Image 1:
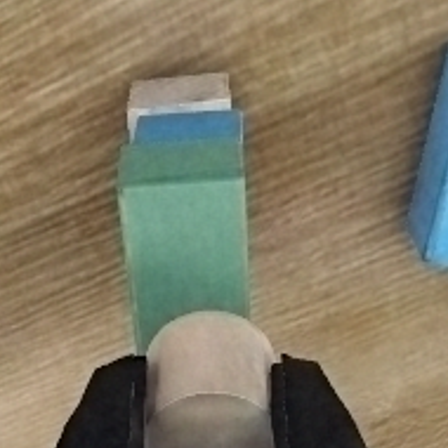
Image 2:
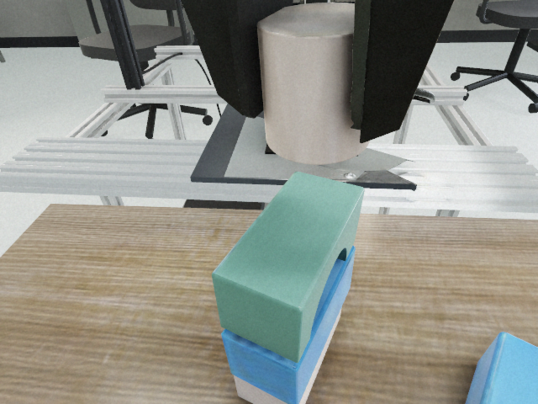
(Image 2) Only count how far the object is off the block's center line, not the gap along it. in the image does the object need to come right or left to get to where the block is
left
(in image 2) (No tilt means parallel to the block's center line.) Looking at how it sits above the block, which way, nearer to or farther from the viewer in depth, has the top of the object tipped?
Toward the viewer
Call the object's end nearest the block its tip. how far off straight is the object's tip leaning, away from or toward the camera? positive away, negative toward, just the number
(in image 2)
+2°
